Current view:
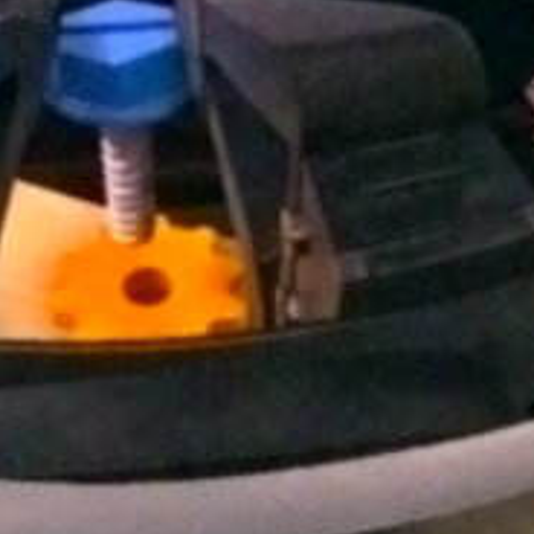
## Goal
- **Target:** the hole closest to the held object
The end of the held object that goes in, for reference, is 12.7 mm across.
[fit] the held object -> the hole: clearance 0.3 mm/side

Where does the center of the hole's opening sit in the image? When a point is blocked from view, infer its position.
[147, 286]
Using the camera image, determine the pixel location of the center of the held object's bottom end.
[134, 231]
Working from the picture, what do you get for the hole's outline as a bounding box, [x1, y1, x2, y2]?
[122, 267, 172, 305]
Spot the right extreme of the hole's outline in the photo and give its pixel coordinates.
[172, 282]
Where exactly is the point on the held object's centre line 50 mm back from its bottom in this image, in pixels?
[121, 65]
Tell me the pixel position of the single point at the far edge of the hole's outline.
[145, 267]
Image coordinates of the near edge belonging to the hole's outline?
[149, 305]
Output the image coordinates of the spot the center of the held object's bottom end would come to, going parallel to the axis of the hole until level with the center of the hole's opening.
[140, 286]
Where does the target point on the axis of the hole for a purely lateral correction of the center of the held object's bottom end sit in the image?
[141, 230]
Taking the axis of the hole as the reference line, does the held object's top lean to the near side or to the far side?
Far side
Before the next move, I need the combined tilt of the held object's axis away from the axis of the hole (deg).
5°
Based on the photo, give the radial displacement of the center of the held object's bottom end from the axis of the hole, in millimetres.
1.9 mm
